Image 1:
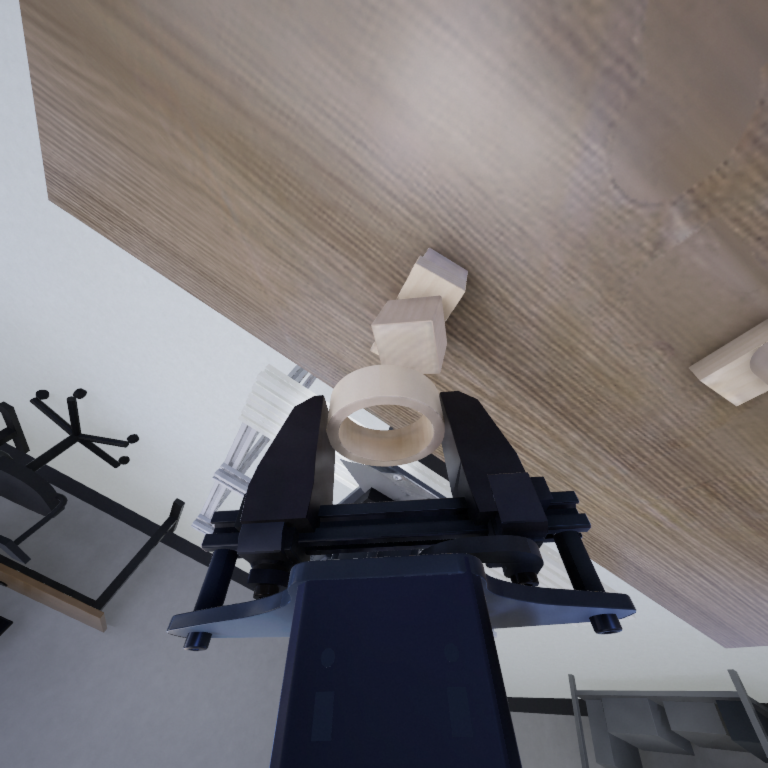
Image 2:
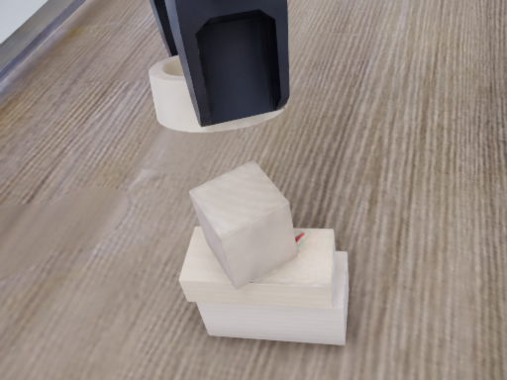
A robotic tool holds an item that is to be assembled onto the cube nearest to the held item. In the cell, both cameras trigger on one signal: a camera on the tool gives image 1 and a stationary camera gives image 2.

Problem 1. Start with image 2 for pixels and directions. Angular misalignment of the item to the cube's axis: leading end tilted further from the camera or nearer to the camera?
Nearer

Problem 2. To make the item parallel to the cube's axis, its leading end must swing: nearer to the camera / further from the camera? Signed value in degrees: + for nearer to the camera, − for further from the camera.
-17.0

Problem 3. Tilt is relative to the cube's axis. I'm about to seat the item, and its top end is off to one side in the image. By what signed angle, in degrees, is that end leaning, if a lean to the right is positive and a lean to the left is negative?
6.4°

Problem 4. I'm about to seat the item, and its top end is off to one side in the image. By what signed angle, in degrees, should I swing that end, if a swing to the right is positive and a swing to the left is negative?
-6.4°

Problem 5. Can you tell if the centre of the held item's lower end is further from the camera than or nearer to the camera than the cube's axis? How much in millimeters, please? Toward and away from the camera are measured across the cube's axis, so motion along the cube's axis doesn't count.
Further, 0.1 mm
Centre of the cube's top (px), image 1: (405, 350)
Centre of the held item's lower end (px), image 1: (385, 404)
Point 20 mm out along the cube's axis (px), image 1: (396, 373)
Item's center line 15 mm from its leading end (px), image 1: (386, 436)
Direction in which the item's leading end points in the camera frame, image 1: [-0.02, -0.70, 0.71]
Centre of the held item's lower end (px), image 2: (222, 109)
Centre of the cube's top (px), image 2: (237, 195)
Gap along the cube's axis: 38.5 mm
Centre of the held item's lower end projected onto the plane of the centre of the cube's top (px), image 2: (243, 194)
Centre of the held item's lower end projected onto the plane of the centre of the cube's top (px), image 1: (405, 354)

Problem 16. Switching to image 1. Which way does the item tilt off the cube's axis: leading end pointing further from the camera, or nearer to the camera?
Nearer

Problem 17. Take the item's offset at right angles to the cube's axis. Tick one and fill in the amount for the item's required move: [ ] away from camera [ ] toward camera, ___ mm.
Toward camera, 2.0 mm

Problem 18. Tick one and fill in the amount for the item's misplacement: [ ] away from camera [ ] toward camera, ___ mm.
Away from camera, 2.0 mm
